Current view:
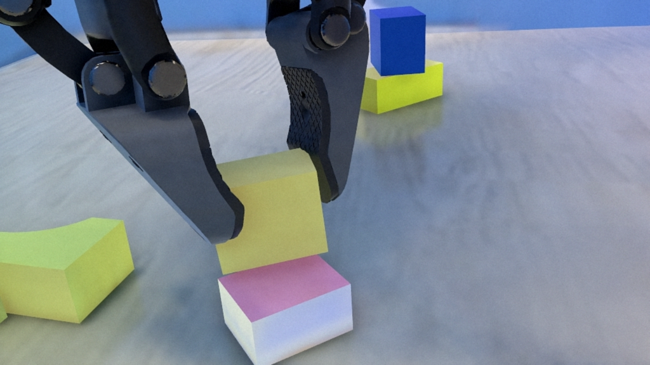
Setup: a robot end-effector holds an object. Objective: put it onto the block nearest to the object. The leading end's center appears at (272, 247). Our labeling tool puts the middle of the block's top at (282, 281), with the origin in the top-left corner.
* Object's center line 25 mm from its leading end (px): (257, 172)
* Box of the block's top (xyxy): [217, 246, 351, 323]
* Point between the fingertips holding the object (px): (271, 228)
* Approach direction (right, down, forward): [0.06, 0.91, 0.42]
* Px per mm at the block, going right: 3.6
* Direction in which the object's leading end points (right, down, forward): [0.12, 0.88, 0.46]
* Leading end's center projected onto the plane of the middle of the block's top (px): (273, 257)
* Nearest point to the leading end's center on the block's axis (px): (281, 270)

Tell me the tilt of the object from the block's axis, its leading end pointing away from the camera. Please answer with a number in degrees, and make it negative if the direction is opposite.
+3

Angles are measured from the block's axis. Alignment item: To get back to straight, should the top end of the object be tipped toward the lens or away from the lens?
The top end should be tipped 3° away from the lens.

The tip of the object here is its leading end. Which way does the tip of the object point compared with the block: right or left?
Right

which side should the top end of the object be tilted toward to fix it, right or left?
right

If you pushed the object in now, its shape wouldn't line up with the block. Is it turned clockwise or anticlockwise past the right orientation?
It's turned clockwise past it.

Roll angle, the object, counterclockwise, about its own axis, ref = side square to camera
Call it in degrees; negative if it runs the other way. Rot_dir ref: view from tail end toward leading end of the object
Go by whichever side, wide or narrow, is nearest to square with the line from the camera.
+2

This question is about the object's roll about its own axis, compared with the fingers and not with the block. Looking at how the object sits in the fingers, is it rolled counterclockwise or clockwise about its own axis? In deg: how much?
Clockwise, 18°

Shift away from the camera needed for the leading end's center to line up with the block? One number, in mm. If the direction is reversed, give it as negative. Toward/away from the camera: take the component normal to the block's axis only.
-12.8

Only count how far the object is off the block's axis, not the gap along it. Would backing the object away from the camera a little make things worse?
Yes
